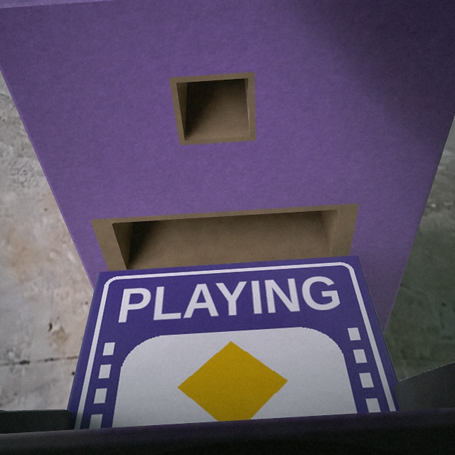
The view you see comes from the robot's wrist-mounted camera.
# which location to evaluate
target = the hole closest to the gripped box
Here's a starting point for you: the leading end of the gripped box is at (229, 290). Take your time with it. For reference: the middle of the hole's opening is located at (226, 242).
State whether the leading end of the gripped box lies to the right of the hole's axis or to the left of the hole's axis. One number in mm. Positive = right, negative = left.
0.4

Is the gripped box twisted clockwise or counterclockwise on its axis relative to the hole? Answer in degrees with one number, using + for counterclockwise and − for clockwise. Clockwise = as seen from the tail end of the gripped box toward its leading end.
0

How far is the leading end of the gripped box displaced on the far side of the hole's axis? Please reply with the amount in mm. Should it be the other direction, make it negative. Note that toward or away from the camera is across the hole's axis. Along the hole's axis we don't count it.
-11.1

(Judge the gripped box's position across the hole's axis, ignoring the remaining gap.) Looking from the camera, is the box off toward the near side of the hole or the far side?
Near side

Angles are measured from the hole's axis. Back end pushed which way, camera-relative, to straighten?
Away from the camera.
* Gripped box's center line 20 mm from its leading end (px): (232, 360)
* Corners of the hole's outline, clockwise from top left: (111, 223), (338, 209), (331, 259), (127, 271)
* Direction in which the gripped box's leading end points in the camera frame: [-0.03, -0.65, 0.76]

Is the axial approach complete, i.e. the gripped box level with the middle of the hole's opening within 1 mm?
No
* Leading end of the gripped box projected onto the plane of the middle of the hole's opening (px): (227, 215)
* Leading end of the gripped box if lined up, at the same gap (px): (229, 315)
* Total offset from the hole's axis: 11.1 mm
